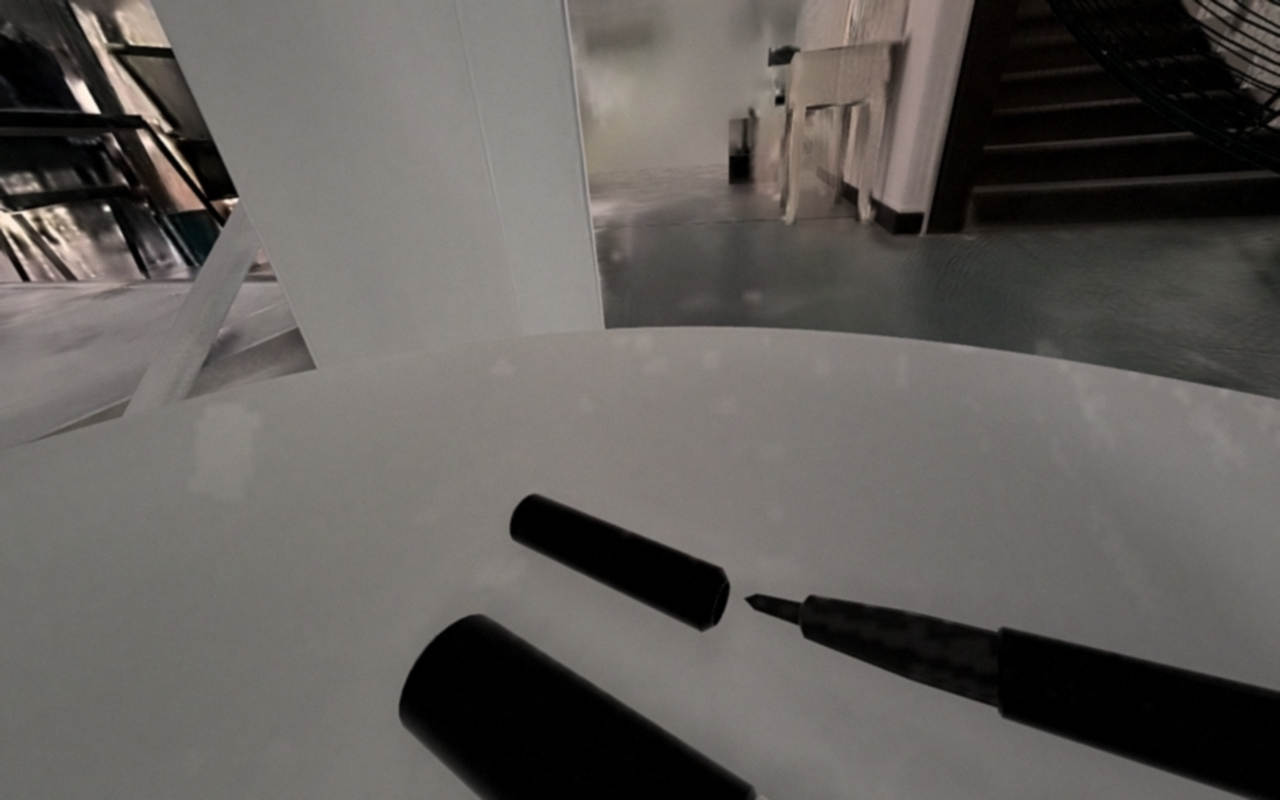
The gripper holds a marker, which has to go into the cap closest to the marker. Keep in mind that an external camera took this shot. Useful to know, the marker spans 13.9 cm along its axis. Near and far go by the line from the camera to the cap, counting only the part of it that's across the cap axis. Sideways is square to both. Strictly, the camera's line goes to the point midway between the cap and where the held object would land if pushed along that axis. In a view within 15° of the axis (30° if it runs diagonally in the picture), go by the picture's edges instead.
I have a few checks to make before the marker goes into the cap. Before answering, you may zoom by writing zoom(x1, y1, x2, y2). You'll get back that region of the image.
zoom(650, 450, 960, 760)
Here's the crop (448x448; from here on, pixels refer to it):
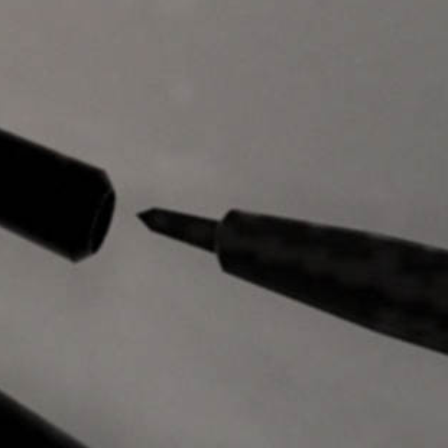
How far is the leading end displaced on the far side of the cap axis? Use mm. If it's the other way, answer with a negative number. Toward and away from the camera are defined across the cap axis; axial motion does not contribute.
0
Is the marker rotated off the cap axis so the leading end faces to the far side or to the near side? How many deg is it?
12° to the far side
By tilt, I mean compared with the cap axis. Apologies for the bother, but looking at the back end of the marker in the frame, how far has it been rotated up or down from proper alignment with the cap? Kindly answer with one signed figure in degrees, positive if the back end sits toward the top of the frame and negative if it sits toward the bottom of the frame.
+7°
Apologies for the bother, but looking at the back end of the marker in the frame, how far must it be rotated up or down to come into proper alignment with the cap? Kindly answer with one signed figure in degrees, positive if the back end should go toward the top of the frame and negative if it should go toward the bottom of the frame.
-7°
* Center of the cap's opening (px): [102, 221]
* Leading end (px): [135, 214]
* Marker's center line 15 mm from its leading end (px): [282, 255]
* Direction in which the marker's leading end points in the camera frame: [-0.79, 0.00, 0.61]
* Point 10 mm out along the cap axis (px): [194, 262]
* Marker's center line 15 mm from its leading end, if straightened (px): [283, 277]
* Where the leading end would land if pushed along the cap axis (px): [110, 203]
